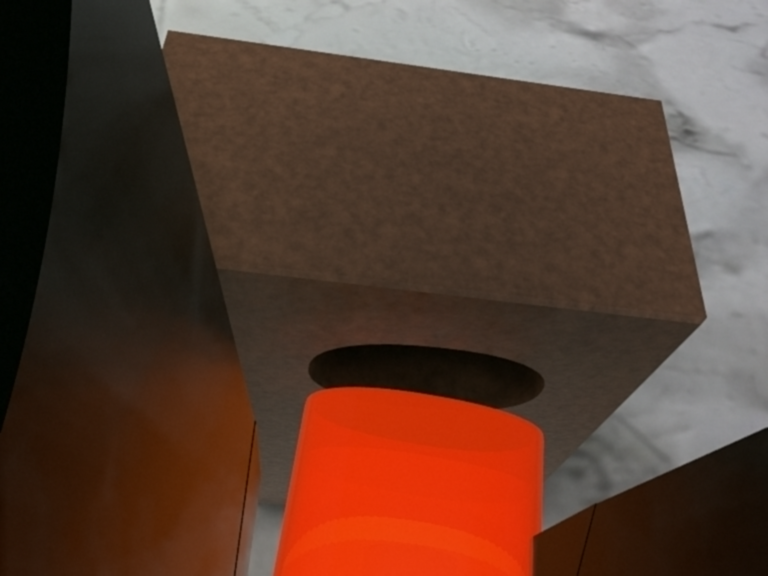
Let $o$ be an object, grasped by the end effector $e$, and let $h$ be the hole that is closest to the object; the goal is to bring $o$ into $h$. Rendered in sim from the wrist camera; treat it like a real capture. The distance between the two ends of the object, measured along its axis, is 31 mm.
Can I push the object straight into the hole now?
Not yet. Tilt the object's rear end 4.6° right, pivoting on its leading end. Move the object 0.3 cm to the far side. Then guide it straight in.
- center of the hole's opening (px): (426, 379)
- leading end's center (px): (424, 421)
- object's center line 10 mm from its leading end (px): (414, 512)
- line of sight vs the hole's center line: 64.1°
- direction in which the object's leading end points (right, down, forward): [0.13, -0.84, 0.53]
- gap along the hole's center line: 0.7 cm
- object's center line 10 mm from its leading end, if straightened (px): (422, 513)
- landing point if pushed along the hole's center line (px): (425, 368)
